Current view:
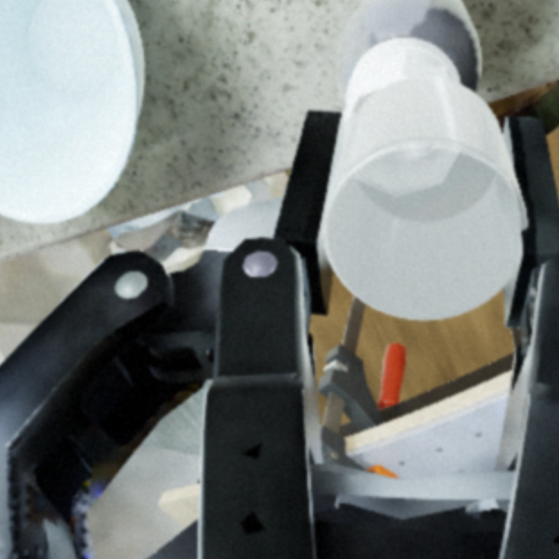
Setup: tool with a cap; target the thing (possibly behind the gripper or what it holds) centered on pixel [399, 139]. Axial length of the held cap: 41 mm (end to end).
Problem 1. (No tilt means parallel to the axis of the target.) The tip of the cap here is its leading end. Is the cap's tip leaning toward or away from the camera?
It's leaning away from the camera.
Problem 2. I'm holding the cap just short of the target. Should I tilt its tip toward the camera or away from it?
Toward the camera.
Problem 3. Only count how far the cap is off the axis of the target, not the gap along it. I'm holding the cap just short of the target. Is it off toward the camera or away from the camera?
It's off away from the camera.
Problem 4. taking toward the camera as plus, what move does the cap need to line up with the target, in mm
+1.5 mm
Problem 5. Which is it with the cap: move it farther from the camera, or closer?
Move it closer to the camera, 1.5 mm.
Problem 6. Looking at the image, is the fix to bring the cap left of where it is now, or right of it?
The fix is to bring it left.
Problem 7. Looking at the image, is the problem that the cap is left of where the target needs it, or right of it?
It's right of it.
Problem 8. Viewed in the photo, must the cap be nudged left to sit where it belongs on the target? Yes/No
Yes
